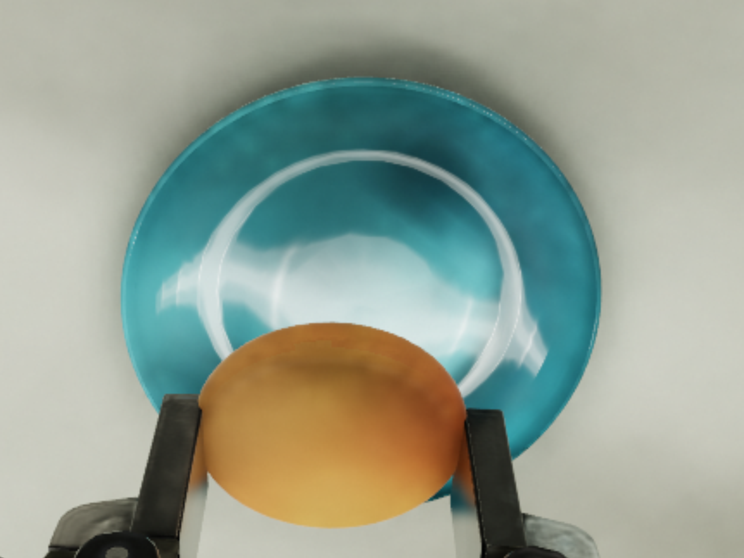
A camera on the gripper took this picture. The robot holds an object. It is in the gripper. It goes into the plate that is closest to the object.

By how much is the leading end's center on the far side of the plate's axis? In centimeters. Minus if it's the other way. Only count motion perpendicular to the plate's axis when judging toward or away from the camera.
-0.10

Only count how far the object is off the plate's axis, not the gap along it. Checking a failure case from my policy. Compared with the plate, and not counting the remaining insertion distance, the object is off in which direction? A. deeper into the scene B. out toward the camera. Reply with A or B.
B

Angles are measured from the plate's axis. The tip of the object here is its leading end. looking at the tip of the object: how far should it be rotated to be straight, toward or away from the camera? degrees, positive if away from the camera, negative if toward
+13°

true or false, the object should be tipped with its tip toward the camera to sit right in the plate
false

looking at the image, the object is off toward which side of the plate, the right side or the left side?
the left side

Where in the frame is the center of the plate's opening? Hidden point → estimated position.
[359, 320]

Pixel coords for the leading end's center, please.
[331, 415]

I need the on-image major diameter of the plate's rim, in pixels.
464 px

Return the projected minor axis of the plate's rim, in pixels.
414 px

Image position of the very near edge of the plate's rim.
[364, 86]

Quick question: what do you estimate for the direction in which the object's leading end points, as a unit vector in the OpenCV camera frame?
[0.00, -0.71, 0.71]

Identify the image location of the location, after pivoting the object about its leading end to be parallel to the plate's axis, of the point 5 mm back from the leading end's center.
[331, 430]

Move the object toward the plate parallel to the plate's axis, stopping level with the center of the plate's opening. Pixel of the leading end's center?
[335, 315]
